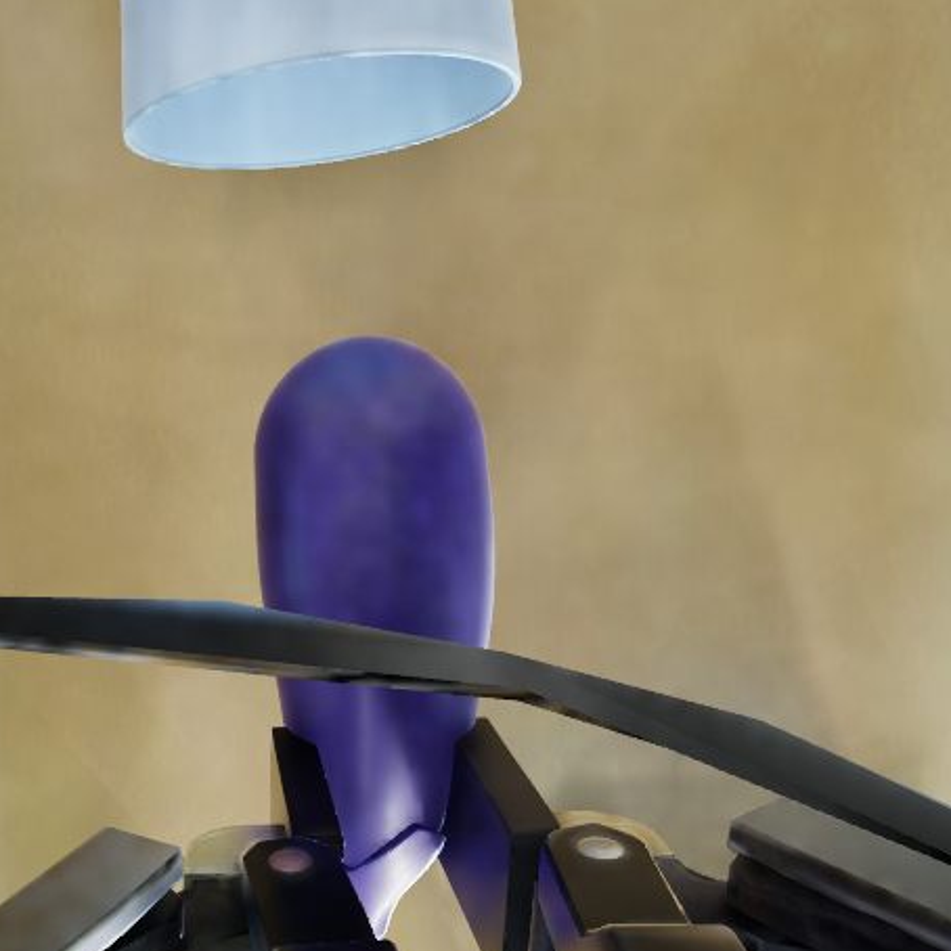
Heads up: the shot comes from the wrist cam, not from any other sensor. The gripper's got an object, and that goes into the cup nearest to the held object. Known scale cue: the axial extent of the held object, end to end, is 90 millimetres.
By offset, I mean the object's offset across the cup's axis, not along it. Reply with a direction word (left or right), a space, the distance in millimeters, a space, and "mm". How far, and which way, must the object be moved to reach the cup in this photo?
left 4 mm
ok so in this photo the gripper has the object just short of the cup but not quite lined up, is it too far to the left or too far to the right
too far to the right
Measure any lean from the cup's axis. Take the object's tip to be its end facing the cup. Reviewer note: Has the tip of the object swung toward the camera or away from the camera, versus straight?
The tip has swung 4° toward the camera.
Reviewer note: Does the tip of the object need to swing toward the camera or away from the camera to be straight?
The tip needs to swing 4° away from the camera.
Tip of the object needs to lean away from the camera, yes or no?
Yes
